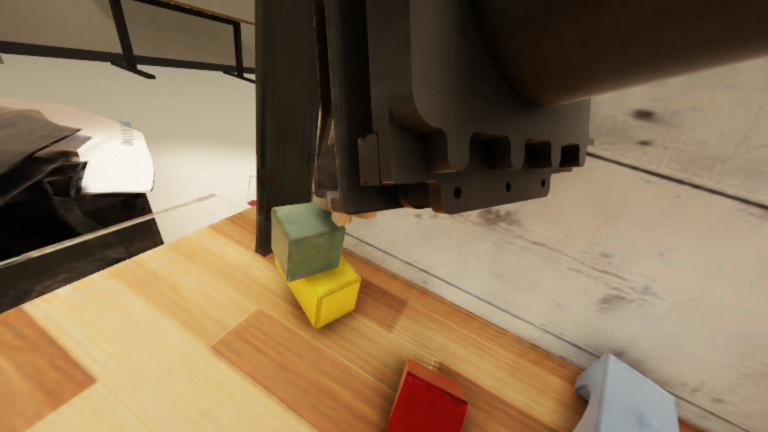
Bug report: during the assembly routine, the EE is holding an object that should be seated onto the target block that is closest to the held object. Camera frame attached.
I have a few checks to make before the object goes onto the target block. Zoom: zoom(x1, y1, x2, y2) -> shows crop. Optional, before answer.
zoom(220, 90, 490, 360)
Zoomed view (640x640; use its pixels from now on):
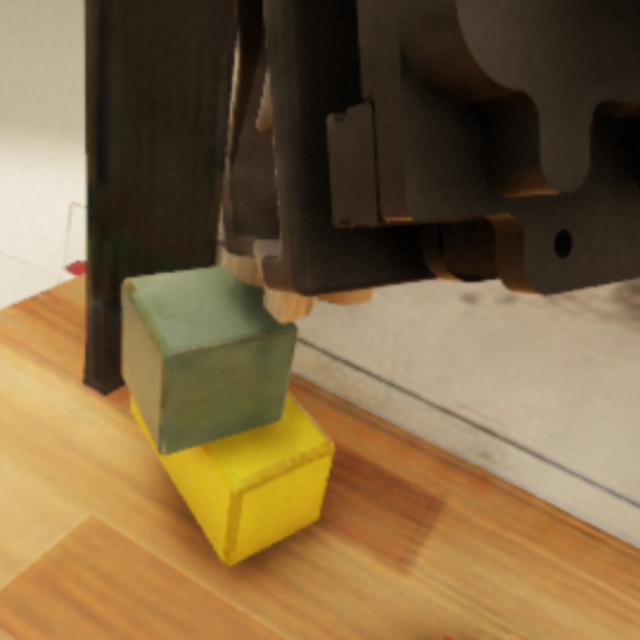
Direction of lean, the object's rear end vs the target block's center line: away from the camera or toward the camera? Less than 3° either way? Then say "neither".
neither
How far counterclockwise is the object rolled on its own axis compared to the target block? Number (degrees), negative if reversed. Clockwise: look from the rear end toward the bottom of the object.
5
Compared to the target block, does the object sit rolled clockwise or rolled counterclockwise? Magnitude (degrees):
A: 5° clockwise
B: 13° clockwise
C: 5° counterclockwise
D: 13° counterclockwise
C
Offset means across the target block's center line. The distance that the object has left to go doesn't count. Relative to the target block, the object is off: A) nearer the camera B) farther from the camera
B
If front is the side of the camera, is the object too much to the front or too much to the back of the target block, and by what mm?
Too much to the back, 5 mm.
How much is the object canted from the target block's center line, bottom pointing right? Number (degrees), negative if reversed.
0
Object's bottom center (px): (298, 284)
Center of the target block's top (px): (210, 301)
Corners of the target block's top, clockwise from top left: (120, 276), (245, 260), (301, 326), (164, 355)
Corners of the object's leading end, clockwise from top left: (223, 266), (313, 251), (372, 301), (280, 325)
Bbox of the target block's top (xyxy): [120, 260, 301, 355]
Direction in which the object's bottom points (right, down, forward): [-0.22, 0.83, 0.51]
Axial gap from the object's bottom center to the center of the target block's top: 4 mm
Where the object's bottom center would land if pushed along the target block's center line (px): (295, 299)
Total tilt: 0°
